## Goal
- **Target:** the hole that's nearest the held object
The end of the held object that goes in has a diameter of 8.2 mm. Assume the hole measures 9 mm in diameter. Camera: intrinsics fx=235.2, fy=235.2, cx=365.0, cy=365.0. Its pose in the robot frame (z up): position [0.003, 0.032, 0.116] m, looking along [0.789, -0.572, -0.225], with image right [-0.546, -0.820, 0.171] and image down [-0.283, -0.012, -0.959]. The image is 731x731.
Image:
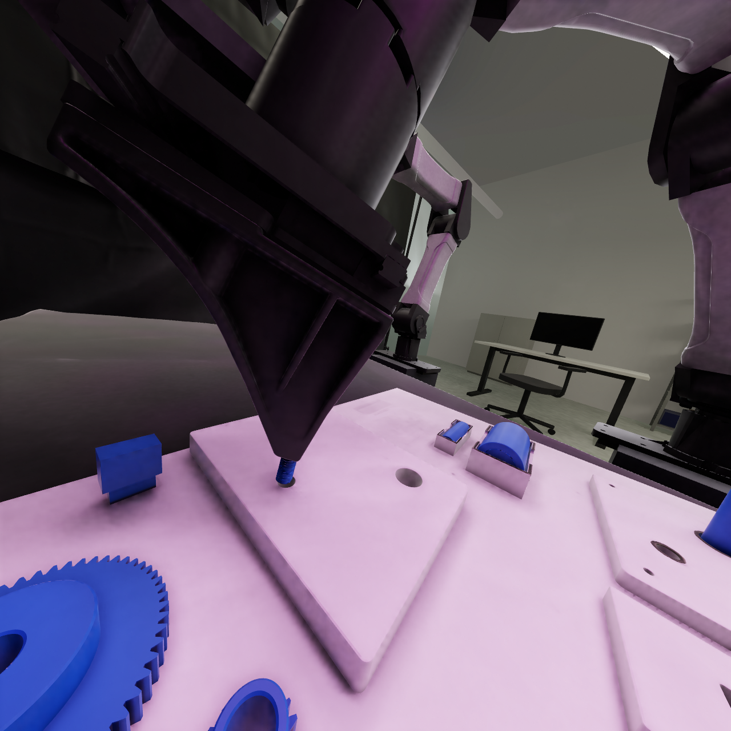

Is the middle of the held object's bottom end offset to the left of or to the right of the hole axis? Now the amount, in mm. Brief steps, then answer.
Leading end at (283, 479), hole at (286, 481)
Gap along the axis ≈ 3.4 mm
Pushed straight in, it lands at (283, 484)
Its miss has a component of 3.0 px to the left
Scale that way ≈ 1.98 px/mm
Offset = 3.0 / 1.98 = 1.5 mm
So: left, 1.5 mm
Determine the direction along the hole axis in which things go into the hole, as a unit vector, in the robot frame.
[0.00, 0.00, -1.00]
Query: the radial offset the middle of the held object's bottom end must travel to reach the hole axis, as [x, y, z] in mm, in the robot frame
[2.1, -2.3, 0.0]
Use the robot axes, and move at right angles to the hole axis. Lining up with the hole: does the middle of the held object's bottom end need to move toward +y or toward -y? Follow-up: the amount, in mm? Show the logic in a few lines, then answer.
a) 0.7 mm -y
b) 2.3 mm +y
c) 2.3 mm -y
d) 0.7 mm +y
Move to the right ≈ 1.5 mm, along [-0.33, -0.94, 0.00]
Move further from the camera ≈ 2.7 mm, along [0.94, -0.33, 0.00]
y: 1.5 × -0.94 + 2.7 × -0.33 = -2.3 mm
So: c
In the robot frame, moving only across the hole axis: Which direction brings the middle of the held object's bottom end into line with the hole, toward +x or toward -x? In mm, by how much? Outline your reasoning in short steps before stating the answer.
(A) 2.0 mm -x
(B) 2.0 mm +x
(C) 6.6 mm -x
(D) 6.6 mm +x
Move to the right ≈ 1.5 mm, along [-0.33, -0.94, 0.00]
Move further from the camera ≈ 2.7 mm, along [0.94, -0.33, 0.00]
x: 1.5 × -0.33 + 2.7 × 0.94 = 2.0 mm
So: B
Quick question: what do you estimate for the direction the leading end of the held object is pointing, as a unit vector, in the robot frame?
[0.04, 0.13, -0.99]
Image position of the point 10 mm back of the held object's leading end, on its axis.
(288, 462)
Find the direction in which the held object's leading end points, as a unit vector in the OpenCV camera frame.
[-0.30, 0.94, 0.18]
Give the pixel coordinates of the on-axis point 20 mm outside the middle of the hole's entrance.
(290, 448)
